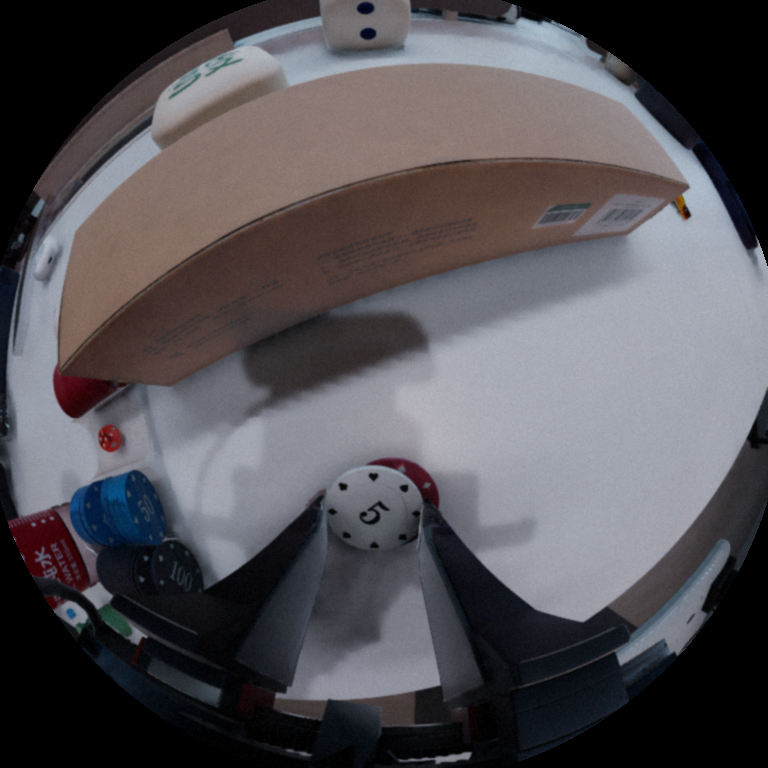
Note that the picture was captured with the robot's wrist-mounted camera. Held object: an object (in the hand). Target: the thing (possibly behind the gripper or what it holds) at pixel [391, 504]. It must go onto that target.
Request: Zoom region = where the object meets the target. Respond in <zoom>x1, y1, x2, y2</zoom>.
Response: <zoom>260, 370, 480, 590</zoom>
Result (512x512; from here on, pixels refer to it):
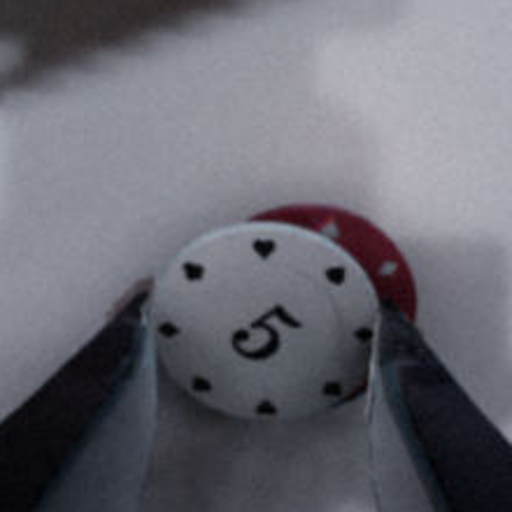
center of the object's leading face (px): [265, 324]
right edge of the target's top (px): [418, 310]
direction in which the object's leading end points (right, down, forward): [0.03, -0.08, 1.00]
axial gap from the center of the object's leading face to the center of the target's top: 2.8 mm
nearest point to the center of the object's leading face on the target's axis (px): [307, 319]
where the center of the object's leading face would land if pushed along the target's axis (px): [266, 318]
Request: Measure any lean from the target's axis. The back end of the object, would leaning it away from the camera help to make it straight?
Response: No
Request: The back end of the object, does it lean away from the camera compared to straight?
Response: Yes
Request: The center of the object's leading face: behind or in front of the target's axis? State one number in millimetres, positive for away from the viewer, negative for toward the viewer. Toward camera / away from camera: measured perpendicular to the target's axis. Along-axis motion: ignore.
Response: 1.1
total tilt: 7°
